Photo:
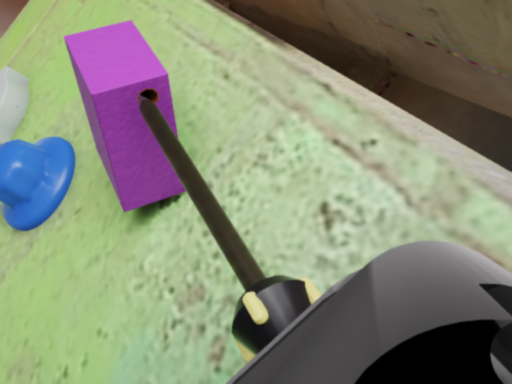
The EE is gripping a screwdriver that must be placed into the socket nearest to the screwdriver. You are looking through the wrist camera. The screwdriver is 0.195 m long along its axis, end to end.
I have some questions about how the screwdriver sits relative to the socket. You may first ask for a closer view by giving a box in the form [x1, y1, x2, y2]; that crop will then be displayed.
[80, 50, 190, 160]
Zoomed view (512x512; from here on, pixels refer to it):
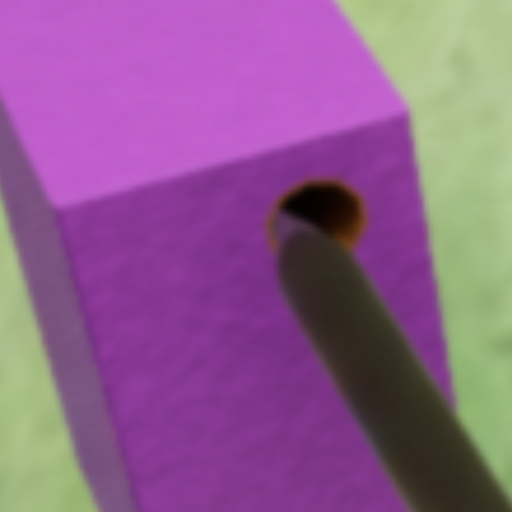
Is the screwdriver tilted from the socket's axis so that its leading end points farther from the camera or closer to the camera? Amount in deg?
Farther, 1°
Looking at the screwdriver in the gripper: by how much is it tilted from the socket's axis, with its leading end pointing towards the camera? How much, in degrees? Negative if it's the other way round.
-1
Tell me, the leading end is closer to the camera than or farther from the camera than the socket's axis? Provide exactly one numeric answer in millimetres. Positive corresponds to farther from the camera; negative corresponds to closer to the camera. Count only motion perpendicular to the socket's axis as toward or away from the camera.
-8
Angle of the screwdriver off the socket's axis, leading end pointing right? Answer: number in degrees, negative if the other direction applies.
-1
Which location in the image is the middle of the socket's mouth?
(317, 223)
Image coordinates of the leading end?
(275, 206)
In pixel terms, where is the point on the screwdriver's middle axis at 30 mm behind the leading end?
(409, 426)
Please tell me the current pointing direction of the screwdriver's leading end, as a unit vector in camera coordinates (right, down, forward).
[-0.44, -0.60, 0.67]
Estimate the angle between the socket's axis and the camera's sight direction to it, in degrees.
35°
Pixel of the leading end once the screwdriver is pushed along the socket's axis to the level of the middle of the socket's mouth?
(248, 159)
